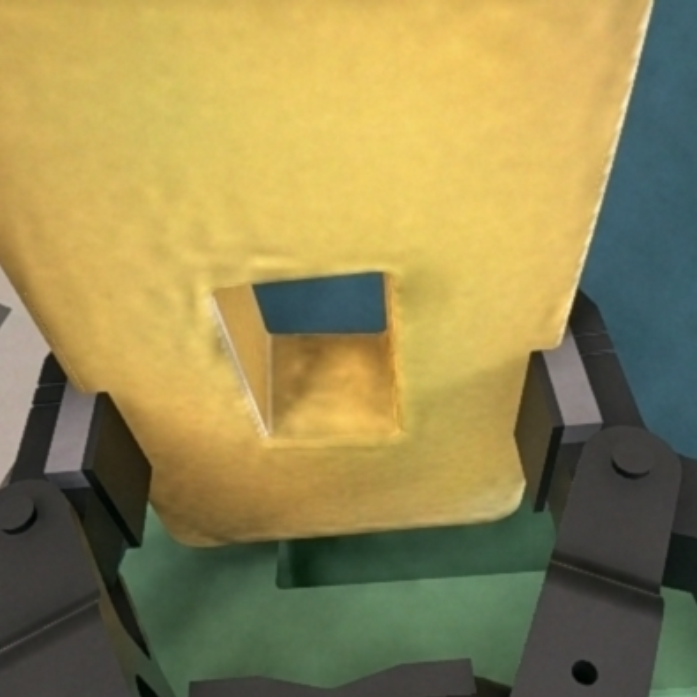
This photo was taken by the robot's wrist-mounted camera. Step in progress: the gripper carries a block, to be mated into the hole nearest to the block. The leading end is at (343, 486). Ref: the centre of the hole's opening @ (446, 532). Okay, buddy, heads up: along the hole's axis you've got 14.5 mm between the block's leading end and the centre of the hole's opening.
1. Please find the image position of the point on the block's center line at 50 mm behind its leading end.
(319, 337)
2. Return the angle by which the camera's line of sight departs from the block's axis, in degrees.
29.4°
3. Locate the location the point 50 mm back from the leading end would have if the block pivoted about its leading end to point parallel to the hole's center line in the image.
(326, 265)
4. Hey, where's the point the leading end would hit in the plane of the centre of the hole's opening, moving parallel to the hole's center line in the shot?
(348, 538)
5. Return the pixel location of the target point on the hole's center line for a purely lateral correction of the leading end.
(447, 479)
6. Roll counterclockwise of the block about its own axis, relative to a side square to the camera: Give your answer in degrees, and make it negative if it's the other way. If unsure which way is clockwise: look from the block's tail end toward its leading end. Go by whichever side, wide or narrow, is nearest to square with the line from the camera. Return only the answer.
-4.6
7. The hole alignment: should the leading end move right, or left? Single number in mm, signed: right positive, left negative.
+22.8
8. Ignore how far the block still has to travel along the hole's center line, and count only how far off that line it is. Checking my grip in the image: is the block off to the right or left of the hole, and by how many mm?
Left, 22.8 mm
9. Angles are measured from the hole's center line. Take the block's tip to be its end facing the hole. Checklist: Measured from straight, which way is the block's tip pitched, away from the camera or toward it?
The tip is pitched 26.0° away from the camera.
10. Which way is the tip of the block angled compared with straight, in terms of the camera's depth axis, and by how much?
Away from the camera, 26.0°
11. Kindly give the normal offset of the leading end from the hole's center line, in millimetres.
22.8 mm
